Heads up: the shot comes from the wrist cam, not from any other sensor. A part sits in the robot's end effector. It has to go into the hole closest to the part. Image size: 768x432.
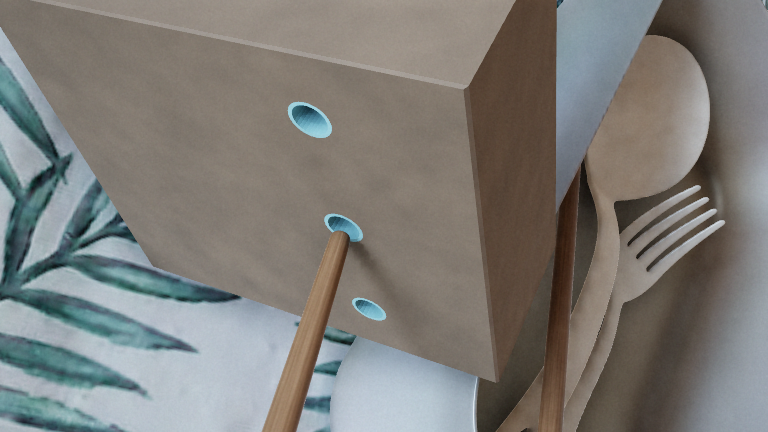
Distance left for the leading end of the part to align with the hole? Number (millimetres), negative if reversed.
0.3
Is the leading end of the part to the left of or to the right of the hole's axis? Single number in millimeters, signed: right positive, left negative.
0.3
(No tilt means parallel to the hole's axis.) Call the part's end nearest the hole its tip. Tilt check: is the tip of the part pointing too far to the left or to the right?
left
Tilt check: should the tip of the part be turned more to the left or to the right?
right
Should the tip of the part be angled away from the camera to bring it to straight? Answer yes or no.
no
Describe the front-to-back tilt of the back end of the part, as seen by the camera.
Leaning toward the camera
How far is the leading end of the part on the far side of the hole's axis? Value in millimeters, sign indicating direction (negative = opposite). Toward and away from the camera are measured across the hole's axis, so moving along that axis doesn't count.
0.4
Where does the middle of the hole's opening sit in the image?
(343, 227)
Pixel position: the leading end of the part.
(341, 234)
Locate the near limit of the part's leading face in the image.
(344, 228)
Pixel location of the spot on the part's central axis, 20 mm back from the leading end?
(311, 330)
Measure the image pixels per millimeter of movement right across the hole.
5.7
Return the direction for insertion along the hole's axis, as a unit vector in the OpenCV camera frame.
[0.42, -0.75, 0.51]
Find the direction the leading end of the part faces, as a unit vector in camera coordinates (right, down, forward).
[0.21, -0.75, 0.62]
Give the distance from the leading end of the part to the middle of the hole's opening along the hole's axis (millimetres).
1.1 mm
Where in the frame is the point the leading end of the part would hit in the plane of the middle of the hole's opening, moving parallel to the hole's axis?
(344, 229)
